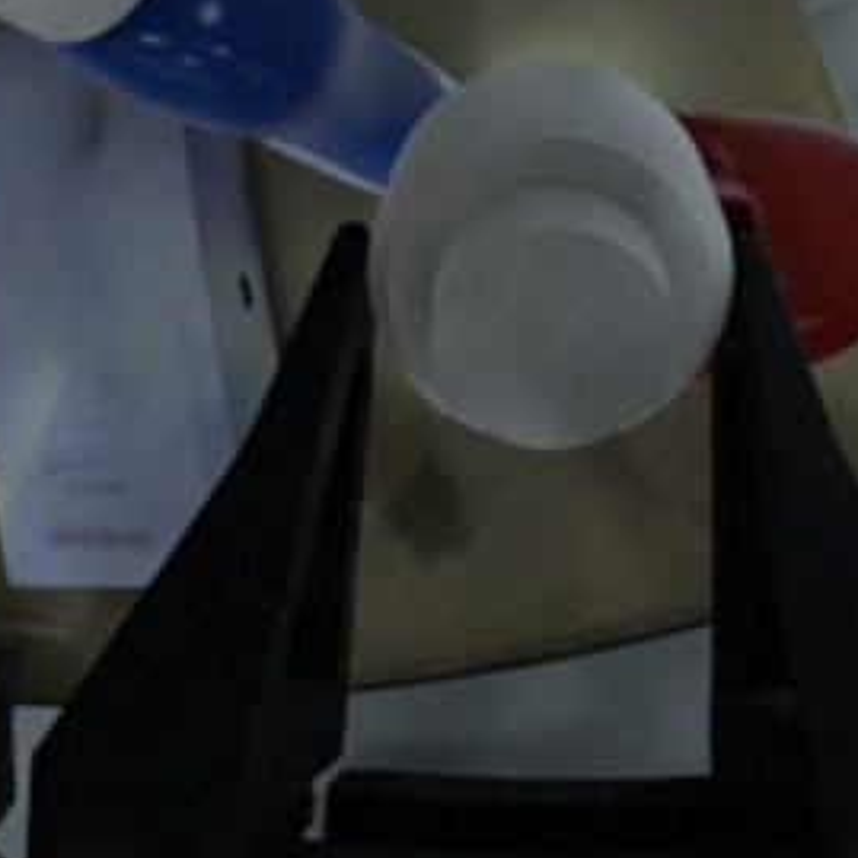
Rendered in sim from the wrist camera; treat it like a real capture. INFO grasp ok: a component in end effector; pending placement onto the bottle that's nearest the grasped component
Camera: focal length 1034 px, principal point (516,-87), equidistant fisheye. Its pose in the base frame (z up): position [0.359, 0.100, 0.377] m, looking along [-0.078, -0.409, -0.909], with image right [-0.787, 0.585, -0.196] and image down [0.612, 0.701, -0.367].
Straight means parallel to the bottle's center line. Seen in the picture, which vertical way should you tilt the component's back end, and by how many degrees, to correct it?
Up, 26.7°
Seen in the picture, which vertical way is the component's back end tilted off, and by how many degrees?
Down, 26.7°
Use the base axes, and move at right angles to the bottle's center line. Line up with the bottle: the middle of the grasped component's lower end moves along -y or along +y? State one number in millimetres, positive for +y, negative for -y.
6.5
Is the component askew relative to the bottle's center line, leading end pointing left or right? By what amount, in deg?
left, 8.8°
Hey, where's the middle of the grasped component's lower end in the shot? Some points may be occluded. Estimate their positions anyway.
(548,228)
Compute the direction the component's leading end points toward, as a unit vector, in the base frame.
[-0.15, -0.45, -0.88]
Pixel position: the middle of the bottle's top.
(636,236)
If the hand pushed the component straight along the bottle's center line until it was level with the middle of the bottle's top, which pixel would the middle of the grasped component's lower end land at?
(566,236)
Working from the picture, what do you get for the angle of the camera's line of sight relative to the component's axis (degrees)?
22.2°
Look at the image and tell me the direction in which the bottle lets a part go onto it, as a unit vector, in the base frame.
[0.00, 0.00, -1.00]
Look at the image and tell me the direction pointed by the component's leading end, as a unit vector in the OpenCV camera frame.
[0.02, -0.08, 1.00]
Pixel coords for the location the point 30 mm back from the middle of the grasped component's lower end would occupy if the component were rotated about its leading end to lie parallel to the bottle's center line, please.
(502,207)
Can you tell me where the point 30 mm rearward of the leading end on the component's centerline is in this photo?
(550,330)
